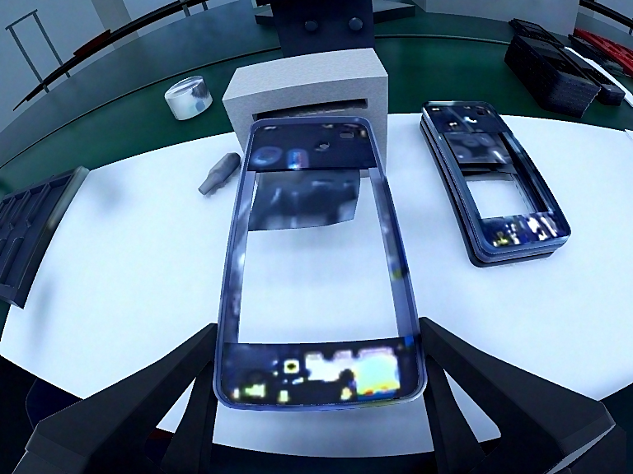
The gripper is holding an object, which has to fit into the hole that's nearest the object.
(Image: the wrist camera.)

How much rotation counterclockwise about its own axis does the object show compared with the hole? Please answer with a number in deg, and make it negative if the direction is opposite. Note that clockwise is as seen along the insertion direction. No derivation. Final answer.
-8
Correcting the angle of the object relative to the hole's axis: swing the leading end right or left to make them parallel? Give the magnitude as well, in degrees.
1 degree right
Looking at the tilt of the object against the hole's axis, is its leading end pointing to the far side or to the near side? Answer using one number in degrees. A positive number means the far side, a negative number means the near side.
0
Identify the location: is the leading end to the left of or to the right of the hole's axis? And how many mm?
0.3 mm right
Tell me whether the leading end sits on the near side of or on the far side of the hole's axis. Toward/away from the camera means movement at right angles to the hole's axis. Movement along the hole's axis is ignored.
far side
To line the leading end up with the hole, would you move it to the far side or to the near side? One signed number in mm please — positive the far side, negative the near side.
-3.9
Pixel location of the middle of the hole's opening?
(309, 109)
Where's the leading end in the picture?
(310, 120)
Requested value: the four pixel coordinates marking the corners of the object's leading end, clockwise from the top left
(258, 118), (362, 115), (361, 124), (259, 127)
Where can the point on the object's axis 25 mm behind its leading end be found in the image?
(311, 142)
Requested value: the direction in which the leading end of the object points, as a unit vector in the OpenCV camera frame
[-0.04, -0.83, 0.56]
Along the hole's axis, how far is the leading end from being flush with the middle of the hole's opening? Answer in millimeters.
7.5 mm
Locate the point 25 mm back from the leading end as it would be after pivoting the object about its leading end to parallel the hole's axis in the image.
(310, 143)
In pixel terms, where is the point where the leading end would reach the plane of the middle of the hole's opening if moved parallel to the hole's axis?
(310, 114)
